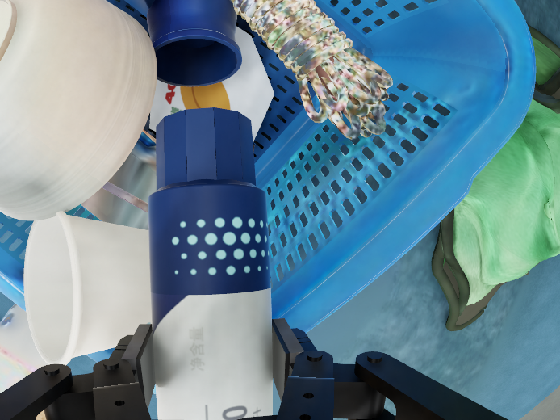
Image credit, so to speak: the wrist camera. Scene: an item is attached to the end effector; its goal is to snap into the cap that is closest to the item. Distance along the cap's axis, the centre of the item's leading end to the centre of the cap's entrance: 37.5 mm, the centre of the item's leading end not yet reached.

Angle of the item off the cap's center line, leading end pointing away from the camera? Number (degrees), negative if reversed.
-1
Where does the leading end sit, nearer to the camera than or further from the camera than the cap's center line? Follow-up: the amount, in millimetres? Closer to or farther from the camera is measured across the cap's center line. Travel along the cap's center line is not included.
7.2 mm nearer
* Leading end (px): (204, 126)
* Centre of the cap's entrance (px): (193, 64)
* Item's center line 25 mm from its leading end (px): (206, 182)
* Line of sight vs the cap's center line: 57°
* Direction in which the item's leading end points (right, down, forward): [-0.04, -0.99, 0.12]
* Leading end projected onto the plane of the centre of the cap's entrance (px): (200, 55)
